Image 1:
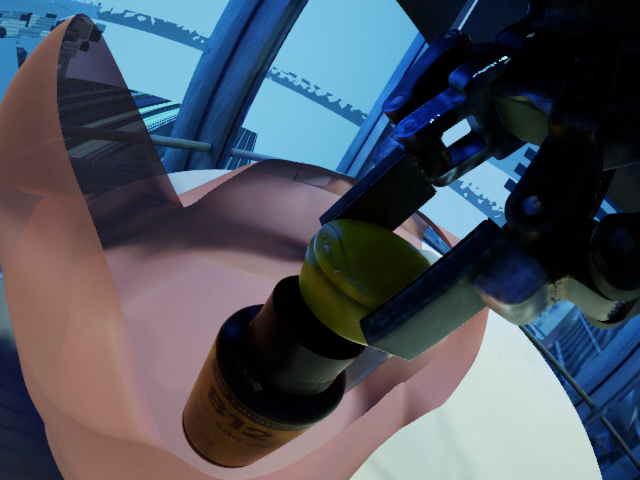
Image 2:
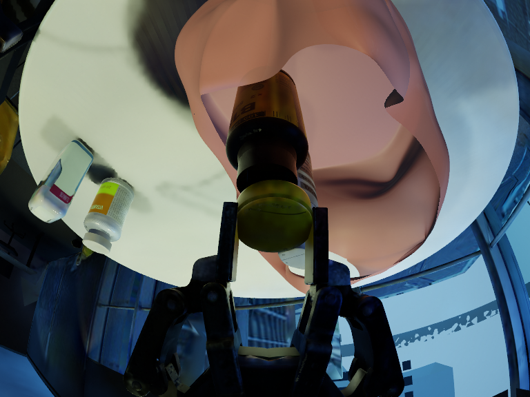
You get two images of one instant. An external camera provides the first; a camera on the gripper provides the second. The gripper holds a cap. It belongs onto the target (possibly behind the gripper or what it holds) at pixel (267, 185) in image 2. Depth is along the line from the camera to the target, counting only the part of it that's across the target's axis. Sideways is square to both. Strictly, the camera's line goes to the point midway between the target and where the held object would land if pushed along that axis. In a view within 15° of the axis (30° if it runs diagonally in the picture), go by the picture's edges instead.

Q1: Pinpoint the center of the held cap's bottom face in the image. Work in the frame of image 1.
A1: (362, 293)

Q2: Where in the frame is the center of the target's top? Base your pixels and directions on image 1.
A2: (322, 313)

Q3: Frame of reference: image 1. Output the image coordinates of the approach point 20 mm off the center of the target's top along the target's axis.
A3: (362, 263)

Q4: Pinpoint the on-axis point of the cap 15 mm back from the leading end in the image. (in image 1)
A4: (383, 255)

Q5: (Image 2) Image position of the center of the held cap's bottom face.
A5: (273, 209)

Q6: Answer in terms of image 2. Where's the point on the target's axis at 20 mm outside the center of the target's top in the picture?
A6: (267, 218)

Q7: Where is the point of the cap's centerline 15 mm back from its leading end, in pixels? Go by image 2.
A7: (273, 231)

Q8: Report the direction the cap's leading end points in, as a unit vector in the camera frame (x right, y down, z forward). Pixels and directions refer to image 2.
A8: [0.01, -0.66, 0.75]

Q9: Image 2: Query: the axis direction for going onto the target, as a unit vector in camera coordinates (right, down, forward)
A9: [0.01, -0.80, 0.60]

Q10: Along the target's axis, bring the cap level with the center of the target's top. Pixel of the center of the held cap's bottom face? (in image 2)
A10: (273, 198)

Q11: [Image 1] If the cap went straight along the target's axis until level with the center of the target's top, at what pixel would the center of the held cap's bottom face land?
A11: (348, 309)

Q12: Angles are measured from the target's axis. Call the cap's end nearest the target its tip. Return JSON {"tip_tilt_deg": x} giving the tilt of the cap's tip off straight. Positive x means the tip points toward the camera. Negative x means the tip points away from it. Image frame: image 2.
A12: {"tip_tilt_deg": -12}

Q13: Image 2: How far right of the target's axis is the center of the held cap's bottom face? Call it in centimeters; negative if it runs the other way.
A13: 0.32

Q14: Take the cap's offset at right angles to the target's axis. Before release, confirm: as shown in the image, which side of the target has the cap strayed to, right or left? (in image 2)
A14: Right

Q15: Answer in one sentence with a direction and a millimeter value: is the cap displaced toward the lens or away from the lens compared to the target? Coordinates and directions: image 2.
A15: It is displaced 11.1 mm away from the lens.

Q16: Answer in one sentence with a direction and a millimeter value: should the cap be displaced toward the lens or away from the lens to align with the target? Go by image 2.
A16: It should be displaced 11.1 mm toward the lens.

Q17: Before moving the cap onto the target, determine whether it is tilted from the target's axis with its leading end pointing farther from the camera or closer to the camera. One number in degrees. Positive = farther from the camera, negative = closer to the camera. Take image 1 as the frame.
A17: 9

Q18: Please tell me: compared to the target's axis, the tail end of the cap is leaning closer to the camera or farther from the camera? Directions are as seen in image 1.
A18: Closer

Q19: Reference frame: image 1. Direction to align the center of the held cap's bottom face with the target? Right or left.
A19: Left

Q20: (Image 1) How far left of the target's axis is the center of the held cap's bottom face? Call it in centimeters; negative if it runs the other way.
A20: -0.51
